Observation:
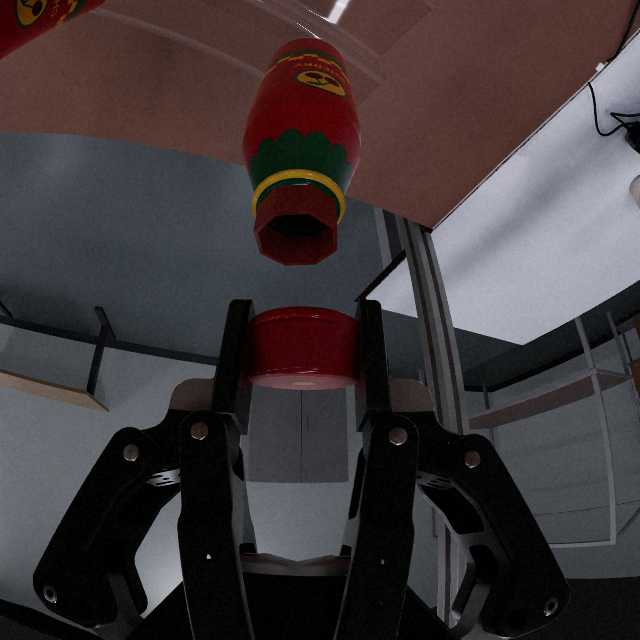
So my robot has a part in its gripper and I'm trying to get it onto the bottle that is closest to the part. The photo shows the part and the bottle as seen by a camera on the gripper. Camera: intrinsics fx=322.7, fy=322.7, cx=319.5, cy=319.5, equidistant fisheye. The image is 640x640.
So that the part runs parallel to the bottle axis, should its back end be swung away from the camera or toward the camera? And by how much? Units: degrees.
toward, 8°
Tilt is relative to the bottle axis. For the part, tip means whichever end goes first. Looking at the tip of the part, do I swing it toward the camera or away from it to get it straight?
Away
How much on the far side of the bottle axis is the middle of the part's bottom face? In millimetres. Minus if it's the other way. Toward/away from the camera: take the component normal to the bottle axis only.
8.3
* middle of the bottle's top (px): (296, 240)
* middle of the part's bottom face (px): (304, 325)
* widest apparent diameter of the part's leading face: 112 px
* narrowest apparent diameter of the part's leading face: 36 px
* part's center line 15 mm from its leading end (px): (303, 371)
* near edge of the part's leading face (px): (306, 304)
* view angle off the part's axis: 72°
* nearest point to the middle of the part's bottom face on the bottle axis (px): (293, 313)
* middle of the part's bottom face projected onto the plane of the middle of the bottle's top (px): (305, 255)
